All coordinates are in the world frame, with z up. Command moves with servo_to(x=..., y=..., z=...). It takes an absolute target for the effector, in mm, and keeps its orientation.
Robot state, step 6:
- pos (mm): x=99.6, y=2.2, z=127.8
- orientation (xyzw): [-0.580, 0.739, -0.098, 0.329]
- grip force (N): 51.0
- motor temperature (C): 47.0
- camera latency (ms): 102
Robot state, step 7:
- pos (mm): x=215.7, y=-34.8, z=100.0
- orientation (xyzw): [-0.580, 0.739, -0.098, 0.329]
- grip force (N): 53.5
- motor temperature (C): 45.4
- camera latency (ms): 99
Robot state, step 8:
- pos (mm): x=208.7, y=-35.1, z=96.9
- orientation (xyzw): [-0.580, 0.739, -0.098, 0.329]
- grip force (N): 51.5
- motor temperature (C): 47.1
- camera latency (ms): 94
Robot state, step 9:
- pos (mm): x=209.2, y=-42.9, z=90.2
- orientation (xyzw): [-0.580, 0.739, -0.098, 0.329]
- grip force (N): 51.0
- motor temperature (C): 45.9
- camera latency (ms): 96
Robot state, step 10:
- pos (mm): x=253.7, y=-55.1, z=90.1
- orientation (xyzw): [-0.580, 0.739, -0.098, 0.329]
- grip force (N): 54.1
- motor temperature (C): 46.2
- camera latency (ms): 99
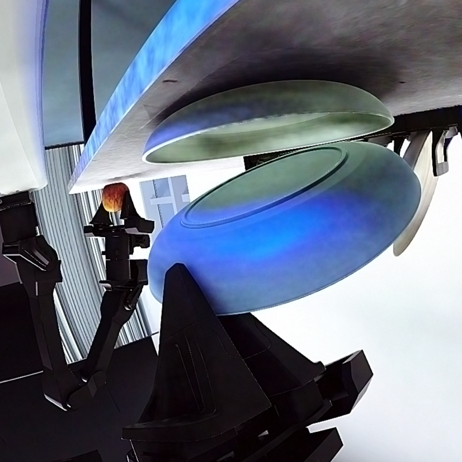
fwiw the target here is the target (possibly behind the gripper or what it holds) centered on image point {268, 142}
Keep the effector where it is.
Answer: servo_to(x=253.7, y=-55.1, z=90.1)
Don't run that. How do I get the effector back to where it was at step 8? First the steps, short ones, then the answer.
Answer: Now at x=253.7, y=-55.1, z=90.1
Move by x=-45.0, y=20.0, z=6.8
x: 253.7 - 45.0 = 208.7
y: -55.1 + 20.0 = -35.1
z: 90.1 + 6.8 = 96.9
Answer: servo_to(x=208.7, y=-35.1, z=96.9)
